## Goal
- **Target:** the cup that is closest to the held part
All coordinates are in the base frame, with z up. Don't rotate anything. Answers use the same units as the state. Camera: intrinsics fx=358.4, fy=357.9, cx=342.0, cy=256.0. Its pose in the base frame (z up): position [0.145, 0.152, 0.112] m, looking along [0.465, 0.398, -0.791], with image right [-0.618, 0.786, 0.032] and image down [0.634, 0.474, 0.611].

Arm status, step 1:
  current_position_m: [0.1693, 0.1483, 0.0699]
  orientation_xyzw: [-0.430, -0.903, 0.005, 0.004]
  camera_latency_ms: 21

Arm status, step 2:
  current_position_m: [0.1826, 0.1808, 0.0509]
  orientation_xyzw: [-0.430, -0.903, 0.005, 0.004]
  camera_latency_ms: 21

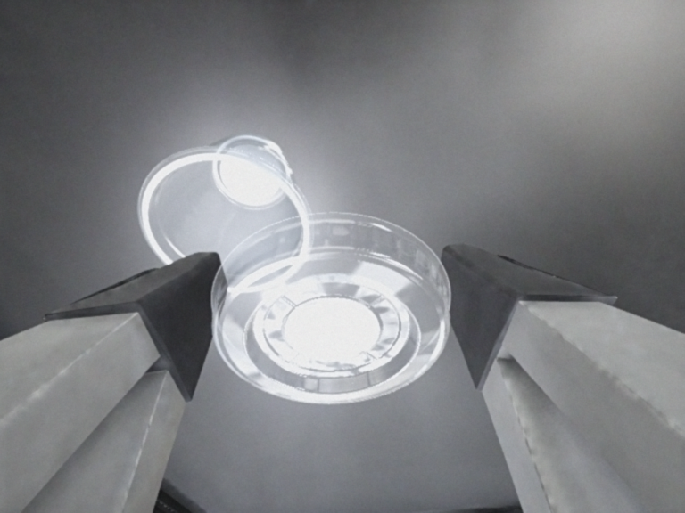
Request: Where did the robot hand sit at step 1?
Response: [0.1693, 0.1483, 0.0699]

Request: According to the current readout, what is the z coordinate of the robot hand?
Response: 0.0509 m

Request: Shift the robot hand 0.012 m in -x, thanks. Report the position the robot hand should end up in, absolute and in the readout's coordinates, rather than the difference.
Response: [0.1706, 0.1808, 0.0509]

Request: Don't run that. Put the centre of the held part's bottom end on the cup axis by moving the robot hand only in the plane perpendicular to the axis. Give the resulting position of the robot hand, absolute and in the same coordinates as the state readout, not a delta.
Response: [0.1967, 0.1588, 0.0509]
